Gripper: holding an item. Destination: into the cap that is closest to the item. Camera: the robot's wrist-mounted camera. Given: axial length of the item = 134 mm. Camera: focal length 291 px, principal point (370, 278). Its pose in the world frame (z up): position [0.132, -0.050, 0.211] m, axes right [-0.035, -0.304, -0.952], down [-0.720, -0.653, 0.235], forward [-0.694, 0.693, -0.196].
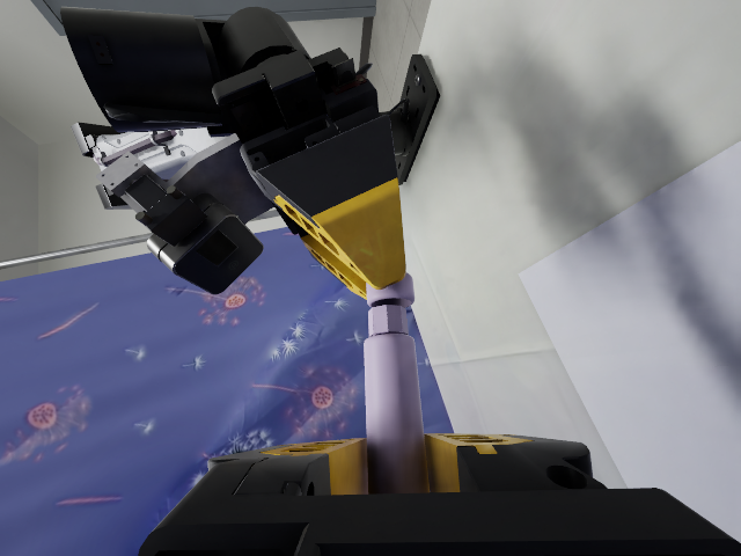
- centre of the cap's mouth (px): (391, 304)
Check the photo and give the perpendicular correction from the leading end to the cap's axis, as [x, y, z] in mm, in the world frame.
[-0.1, -0.5, -2.0]
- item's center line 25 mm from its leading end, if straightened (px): (391, 369)
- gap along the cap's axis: 3 mm
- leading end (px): (387, 310)
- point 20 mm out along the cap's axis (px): (394, 349)
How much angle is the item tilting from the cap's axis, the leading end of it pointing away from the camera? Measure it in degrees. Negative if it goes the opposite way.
1
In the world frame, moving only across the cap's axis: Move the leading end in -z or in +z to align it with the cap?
-z
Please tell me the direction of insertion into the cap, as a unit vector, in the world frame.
[0.40, 0.88, -0.25]
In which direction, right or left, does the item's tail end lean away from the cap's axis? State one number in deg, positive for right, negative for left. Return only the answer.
0
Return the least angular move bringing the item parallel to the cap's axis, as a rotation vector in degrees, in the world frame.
[0, 0, -1]
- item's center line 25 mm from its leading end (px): (390, 369)
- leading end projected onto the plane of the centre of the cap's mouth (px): (386, 304)
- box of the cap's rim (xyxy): [370, 297, 411, 310]
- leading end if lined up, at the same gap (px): (391, 310)
